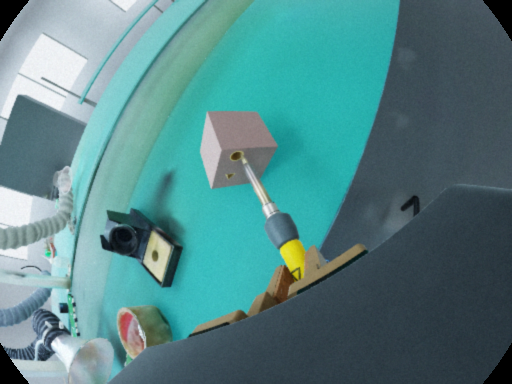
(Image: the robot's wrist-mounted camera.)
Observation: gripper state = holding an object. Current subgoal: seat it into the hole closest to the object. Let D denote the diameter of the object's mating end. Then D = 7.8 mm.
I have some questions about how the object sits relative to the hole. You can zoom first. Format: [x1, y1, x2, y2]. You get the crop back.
[190, 120, 290, 220]
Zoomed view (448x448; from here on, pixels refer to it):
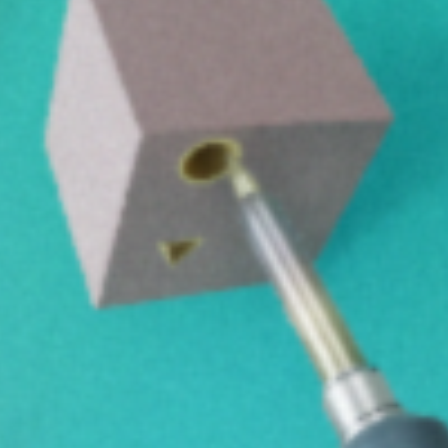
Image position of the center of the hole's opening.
[209, 161]
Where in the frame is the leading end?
[227, 152]
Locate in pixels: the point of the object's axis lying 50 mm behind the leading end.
[334, 353]
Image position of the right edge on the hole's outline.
[235, 150]
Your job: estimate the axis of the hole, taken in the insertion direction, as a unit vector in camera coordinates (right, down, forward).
[-0.36, -0.83, 0.43]
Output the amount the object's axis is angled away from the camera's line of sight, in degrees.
46°
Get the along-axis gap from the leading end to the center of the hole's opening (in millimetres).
1.1 mm
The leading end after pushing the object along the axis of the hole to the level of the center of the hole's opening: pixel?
[225, 148]
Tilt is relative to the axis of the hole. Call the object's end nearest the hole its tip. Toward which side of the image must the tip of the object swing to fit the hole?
Right
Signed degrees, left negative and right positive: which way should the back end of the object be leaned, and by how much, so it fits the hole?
-3°
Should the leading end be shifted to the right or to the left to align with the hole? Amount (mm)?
left, 3.7 mm
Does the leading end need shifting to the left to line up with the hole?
yes
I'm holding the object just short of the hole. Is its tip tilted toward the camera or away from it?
Away from the camera.
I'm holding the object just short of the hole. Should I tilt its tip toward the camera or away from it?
Toward the camera.
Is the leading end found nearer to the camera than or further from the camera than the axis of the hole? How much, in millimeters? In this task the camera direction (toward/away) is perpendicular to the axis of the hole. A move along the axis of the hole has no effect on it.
nearer, 1.7 mm
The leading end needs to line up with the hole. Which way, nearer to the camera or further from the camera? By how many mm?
further, 1.7 mm
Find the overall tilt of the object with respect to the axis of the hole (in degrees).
8°
